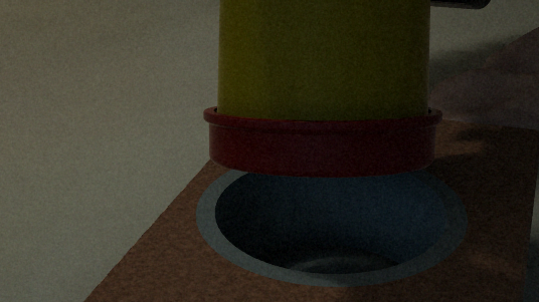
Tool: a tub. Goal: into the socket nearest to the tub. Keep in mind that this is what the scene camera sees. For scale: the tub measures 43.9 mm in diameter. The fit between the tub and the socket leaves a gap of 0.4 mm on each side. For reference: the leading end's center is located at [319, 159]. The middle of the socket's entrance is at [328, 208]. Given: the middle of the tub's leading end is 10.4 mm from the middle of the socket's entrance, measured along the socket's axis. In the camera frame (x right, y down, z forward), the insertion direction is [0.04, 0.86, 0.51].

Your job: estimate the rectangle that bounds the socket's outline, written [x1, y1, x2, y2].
[215, 157, 446, 273]
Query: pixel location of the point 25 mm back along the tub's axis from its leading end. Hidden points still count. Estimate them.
[322, 24]
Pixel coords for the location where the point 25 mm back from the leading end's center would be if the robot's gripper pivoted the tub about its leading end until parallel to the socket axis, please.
[322, 31]
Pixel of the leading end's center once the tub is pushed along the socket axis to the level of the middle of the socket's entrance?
[318, 207]
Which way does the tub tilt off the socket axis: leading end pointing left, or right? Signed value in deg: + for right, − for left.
0
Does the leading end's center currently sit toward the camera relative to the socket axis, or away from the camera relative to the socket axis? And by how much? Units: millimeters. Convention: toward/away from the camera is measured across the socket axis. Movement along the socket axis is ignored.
Away, 0.3 mm
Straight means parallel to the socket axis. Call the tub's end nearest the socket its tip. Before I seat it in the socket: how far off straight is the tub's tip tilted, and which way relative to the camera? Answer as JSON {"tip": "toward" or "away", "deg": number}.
{"tip": "toward", "deg": 18}
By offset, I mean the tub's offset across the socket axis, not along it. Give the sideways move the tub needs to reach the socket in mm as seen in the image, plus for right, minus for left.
+2.0 mm
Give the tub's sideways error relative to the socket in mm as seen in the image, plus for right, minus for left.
-2.0 mm
